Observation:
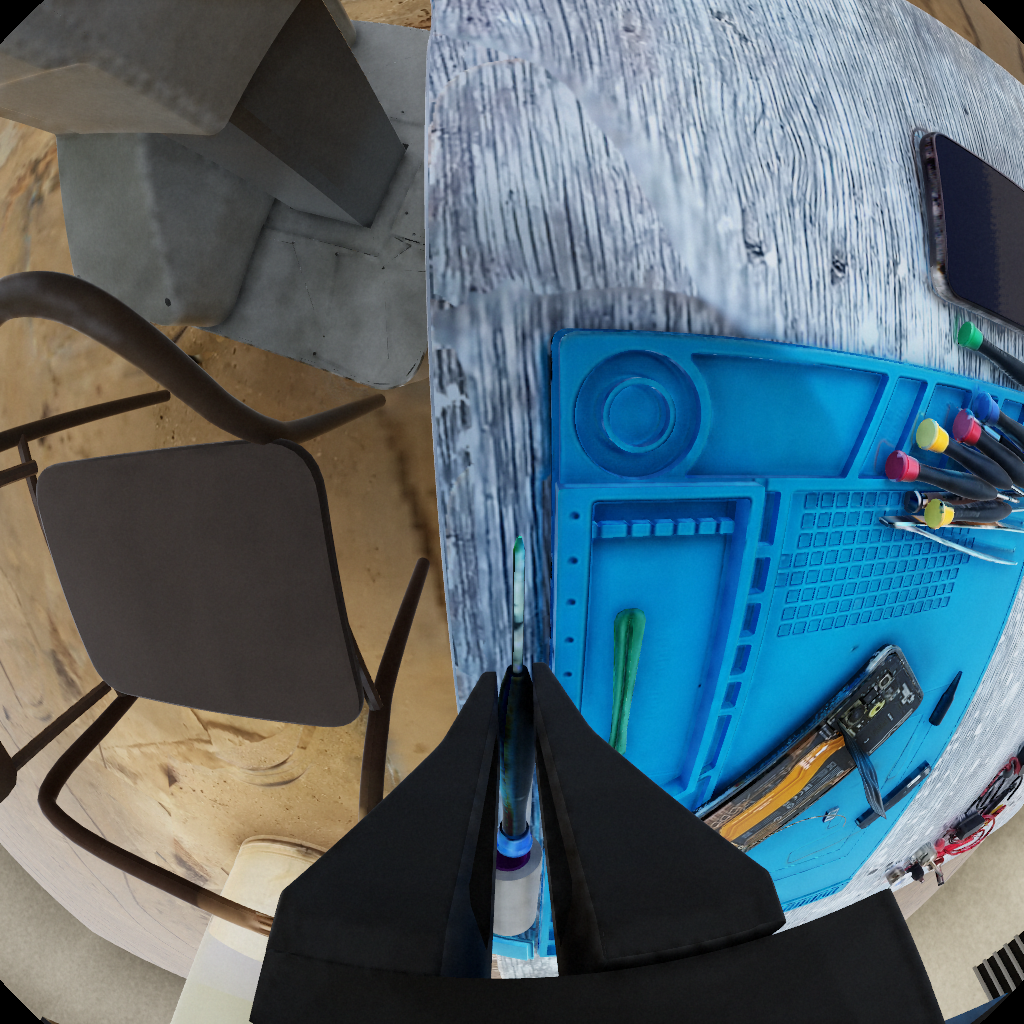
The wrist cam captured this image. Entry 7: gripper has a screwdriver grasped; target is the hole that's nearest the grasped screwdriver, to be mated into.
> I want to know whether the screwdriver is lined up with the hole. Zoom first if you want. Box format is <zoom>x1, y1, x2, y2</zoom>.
<zoom>450, 780, 590, 920</zoom>
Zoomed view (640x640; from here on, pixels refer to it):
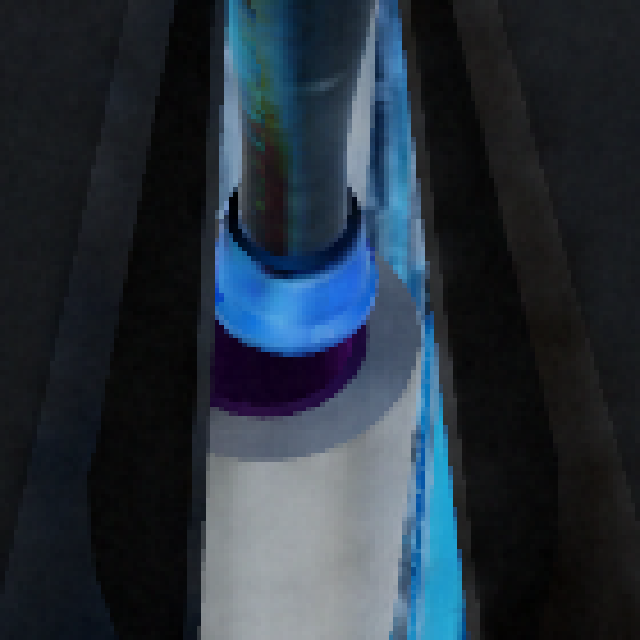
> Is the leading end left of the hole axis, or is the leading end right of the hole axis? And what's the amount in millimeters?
2.1 mm right
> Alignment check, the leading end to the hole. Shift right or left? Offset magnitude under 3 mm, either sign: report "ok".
ok
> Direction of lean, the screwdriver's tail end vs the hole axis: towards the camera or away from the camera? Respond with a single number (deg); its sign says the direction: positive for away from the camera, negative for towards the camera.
-5
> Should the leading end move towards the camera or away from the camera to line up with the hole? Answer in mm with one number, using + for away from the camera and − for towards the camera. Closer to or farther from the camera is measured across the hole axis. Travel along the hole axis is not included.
0.2
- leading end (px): (291, 288)
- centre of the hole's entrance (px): (263, 333)
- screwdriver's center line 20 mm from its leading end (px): (294, 164)
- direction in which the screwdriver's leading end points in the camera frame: [-0.01, 0.92, 0.39]
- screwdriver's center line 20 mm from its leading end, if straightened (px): (293, 145)
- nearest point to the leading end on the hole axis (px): (263, 286)
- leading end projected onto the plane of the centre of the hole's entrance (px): (290, 335)
